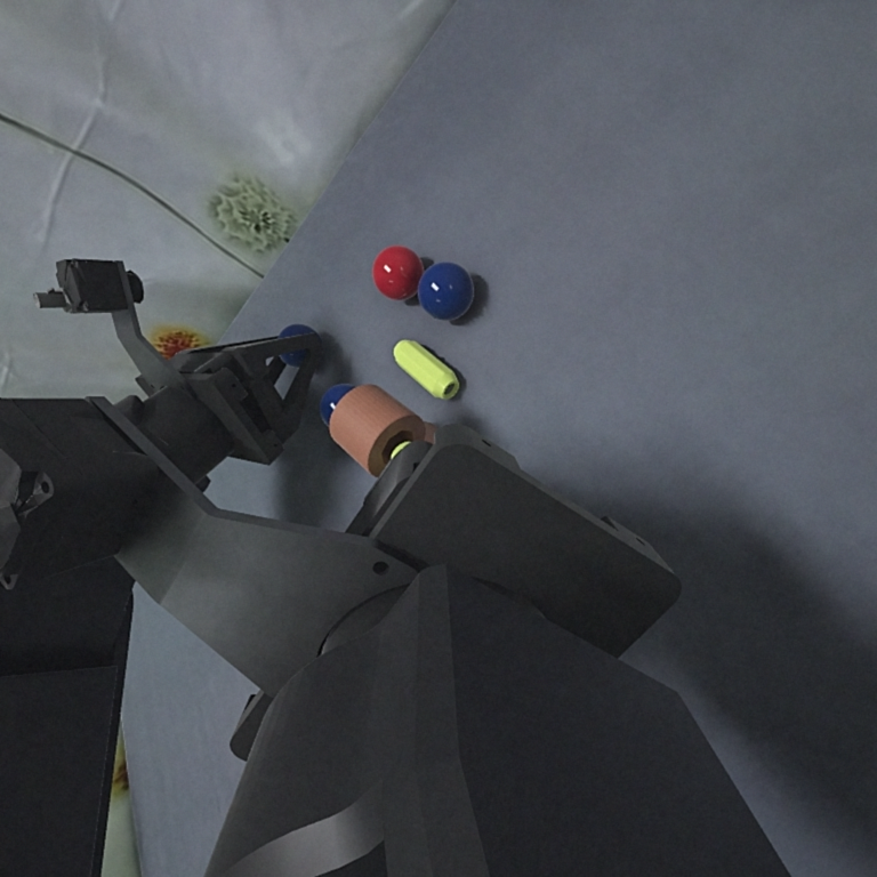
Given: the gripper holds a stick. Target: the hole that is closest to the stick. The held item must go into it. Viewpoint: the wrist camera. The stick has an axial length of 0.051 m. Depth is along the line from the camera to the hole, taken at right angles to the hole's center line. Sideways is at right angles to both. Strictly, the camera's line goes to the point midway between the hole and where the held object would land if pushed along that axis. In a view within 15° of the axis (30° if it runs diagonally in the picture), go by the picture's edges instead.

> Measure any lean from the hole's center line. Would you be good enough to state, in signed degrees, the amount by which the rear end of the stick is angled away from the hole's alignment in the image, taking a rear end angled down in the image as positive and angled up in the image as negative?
+6.5°

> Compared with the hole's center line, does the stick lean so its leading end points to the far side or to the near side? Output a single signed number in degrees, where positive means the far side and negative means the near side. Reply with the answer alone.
1.5

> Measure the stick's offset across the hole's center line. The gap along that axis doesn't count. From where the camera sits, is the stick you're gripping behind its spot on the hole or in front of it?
In front

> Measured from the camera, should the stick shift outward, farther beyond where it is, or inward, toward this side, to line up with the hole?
Outward

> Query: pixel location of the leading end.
(402, 452)

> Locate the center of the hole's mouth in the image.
(398, 447)

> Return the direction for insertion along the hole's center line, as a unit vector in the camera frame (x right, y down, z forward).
[-0.68, -0.52, 0.51]

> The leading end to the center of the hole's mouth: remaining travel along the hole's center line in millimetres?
5 mm

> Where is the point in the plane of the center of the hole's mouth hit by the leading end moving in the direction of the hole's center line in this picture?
(396, 446)
